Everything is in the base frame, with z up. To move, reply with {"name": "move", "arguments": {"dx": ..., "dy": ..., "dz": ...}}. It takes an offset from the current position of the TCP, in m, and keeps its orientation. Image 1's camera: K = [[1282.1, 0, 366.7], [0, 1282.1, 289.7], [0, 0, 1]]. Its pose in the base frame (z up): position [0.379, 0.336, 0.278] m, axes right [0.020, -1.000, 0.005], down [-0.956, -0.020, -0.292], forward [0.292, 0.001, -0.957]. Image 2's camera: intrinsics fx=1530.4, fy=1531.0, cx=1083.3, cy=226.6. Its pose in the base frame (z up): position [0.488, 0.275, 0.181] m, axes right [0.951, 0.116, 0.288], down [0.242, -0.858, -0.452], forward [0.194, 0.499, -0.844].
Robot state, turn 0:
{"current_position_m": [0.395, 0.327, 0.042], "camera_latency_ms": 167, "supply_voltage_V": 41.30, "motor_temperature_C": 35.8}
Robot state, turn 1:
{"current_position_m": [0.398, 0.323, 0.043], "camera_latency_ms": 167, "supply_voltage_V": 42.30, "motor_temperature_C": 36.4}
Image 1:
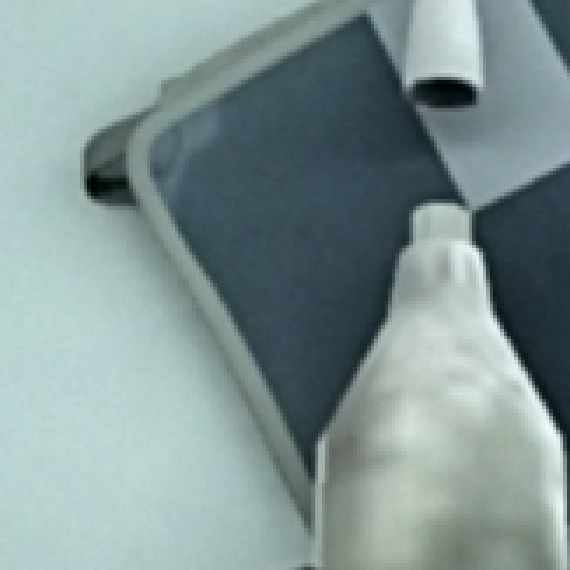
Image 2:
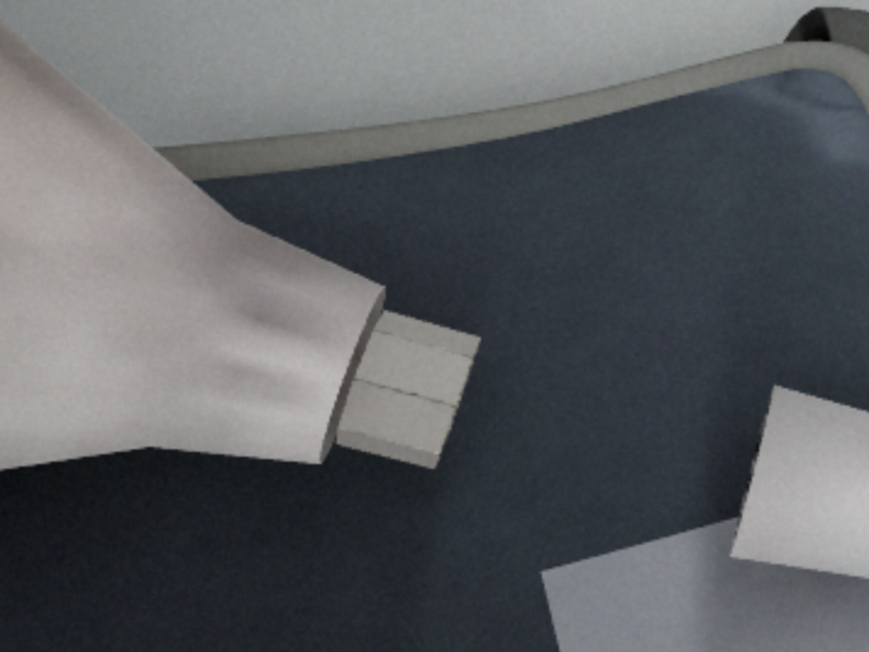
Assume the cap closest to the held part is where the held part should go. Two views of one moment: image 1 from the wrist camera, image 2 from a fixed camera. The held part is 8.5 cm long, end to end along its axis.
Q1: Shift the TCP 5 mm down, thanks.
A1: {"name": "move", "arguments": {"dx": 0.000, "dy": 0.000, "dz": -0.005}}
